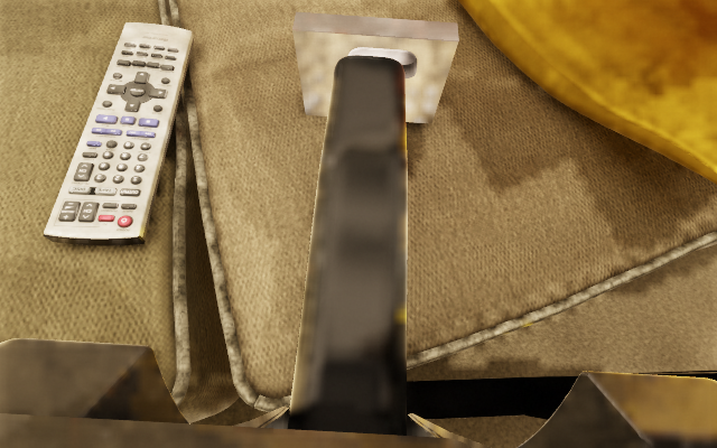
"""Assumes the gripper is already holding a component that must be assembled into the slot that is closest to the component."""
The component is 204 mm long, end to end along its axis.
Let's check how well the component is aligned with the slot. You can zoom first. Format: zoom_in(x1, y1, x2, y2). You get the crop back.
zoom_in(190, 0, 580, 390)
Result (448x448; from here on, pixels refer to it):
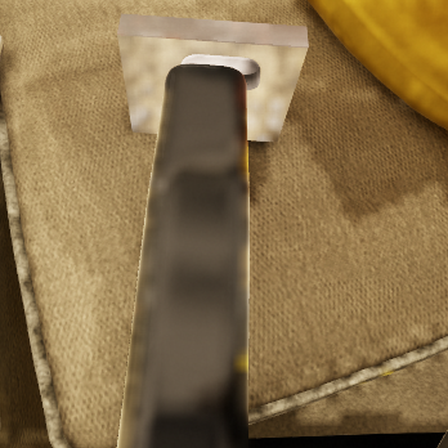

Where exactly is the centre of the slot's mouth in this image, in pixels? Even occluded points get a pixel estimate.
(219, 73)

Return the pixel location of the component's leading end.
(206, 75)

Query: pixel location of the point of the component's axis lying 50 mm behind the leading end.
(201, 155)

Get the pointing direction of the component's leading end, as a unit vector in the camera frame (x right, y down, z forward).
[0.06, -0.93, 0.35]

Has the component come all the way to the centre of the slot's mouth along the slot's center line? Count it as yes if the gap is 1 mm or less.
no

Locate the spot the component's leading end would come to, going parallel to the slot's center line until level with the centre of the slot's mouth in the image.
(207, 68)

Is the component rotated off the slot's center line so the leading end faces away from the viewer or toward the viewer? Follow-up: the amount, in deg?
toward, 4°

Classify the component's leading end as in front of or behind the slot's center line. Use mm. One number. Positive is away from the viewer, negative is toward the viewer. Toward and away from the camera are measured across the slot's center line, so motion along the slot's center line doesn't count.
-3

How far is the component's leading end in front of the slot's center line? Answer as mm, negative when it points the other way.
3
